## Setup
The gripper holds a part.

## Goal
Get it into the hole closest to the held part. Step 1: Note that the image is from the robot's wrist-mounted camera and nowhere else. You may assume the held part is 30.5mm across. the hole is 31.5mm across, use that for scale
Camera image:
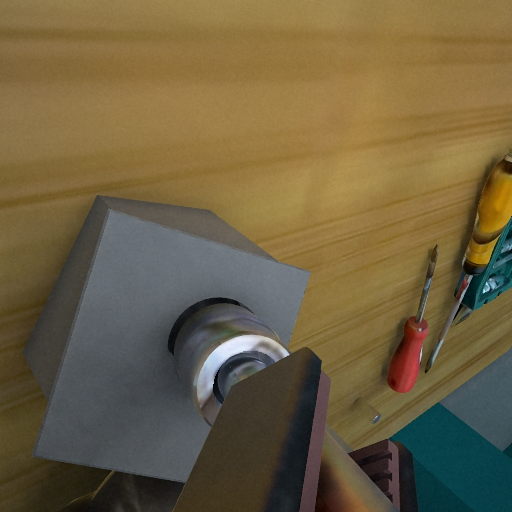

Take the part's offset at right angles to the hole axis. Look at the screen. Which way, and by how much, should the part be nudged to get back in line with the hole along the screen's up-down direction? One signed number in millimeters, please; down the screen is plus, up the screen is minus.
-1 mm
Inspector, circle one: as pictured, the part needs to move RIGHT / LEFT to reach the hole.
Left
